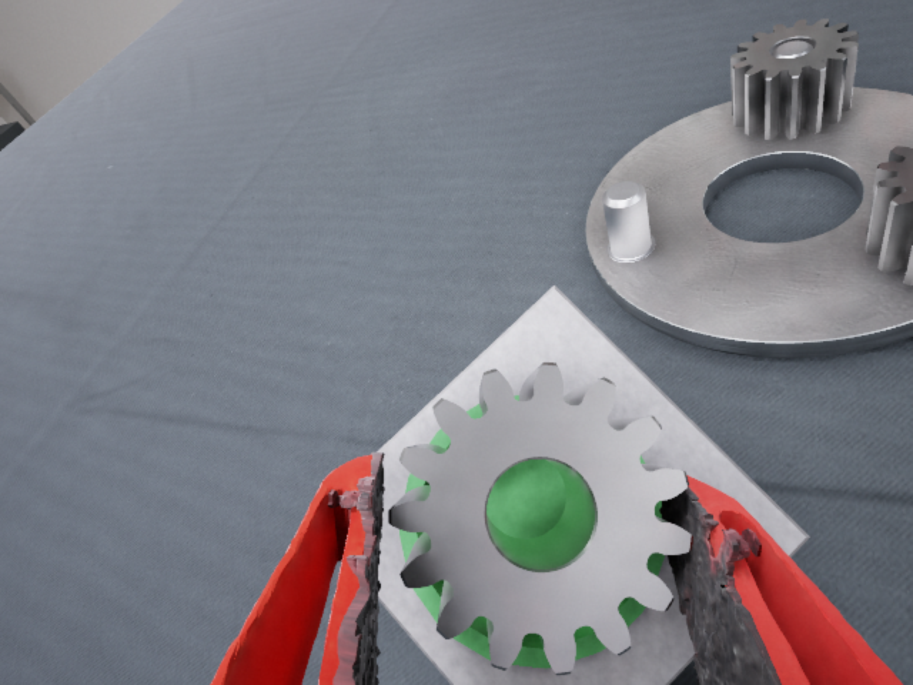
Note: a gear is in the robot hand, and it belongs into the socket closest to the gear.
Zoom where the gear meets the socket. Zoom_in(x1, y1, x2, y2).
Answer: zoom_in(230, 135, 780, 685)
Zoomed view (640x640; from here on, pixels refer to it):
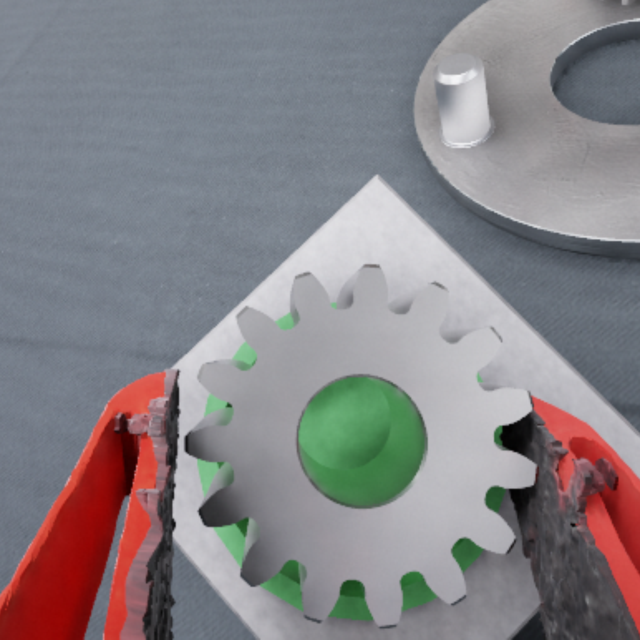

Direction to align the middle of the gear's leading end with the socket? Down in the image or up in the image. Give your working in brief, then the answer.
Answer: Leading end at [342, 419], socket at [350, 454]
Gap along the axis ≈ 8.4 mm
Pushed straight in, it lands at [338, 415]
Its miss has a component of 39.0 px up in the image
Scale that way ≈ 6.25 px/mm
Offset = 39.0 / 6.25 = 6.2 mm
So: Down

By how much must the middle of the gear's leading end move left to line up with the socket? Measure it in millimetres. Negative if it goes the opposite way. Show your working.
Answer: Leading end at [342, 419], socket at [350, 454]
Gap along the axis ≈ 8.4 mm
Pushed straight in, it lands at [338, 415]
Its miss has a component of 11.2 px left
Scale that way ≈ 6.06 px/mm
Offset = 11.2 / 6.06 = 1.8 mm
So: -1.8

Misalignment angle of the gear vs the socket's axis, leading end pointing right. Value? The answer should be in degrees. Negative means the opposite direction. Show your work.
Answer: Leading end at [342, 419]
20 mm back along its center line: [356, 434]
If it were straight, that would be at [352, 430]
The difference has a component of 3.7 px right
At about 7.9 px/mm, that's 3.7 / 7.9 = 0.5 mm
Its back end leans asin(0.5 / 20) = 1° that way, so its leading end points left
So: -1
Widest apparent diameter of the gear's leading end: 282 px
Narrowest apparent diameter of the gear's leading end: 271 px
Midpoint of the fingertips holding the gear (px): [348, 405]
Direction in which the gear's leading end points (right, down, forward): [0.02, 0.15, 0.99]
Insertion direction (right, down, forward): [0.04, 0.17, 0.98]
